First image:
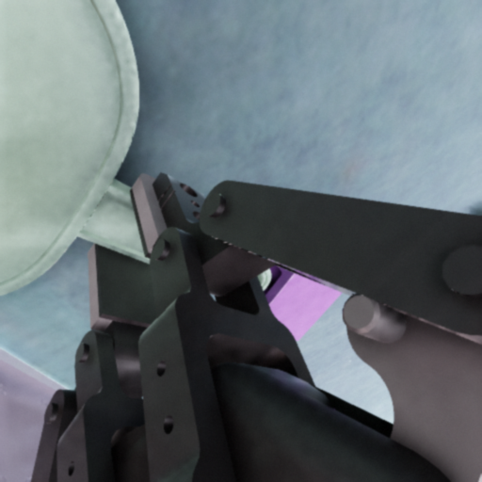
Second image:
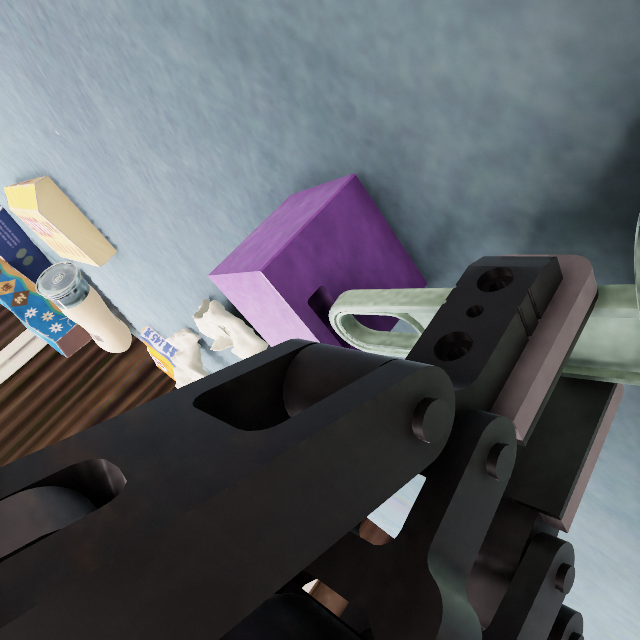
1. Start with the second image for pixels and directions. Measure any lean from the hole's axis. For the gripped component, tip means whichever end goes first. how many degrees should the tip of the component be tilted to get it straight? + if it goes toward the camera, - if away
-12°
